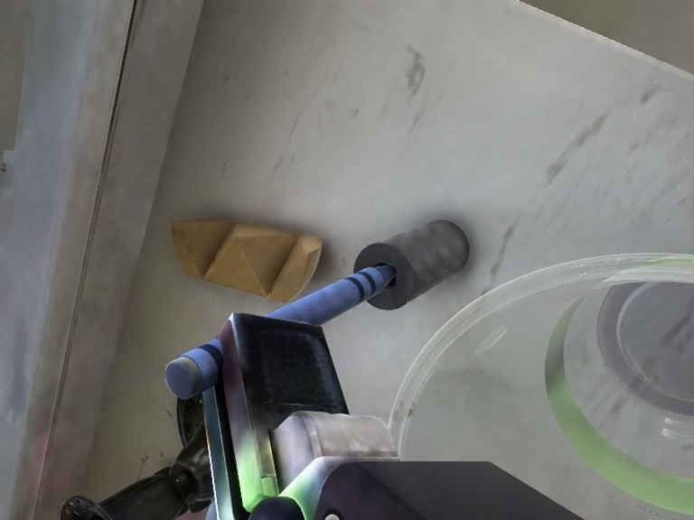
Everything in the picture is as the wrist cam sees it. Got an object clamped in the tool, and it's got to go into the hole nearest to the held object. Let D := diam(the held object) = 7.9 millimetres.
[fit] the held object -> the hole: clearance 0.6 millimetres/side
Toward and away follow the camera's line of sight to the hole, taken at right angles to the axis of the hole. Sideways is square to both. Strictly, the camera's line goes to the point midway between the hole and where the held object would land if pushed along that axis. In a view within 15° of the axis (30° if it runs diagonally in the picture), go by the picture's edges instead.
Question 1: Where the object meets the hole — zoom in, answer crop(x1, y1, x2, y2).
crop(330, 220, 440, 330)
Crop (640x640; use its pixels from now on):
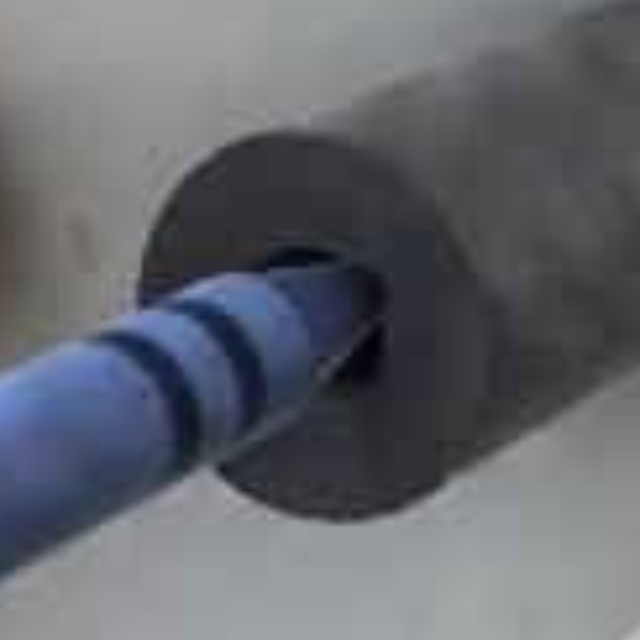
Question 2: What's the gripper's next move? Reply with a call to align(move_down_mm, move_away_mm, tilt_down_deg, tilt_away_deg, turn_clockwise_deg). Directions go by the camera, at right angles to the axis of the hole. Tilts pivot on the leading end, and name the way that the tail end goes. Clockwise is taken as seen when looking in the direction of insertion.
align(0.6, 5.3, -1, -1, 0)
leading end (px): (361, 292)
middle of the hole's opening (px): (308, 329)
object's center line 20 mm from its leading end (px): (161, 395)
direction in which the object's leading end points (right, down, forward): [0.53, -0.22, 0.82]
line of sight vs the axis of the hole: 32 deg
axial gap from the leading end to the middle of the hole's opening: 2.3 mm
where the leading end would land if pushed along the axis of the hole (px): (381, 282)
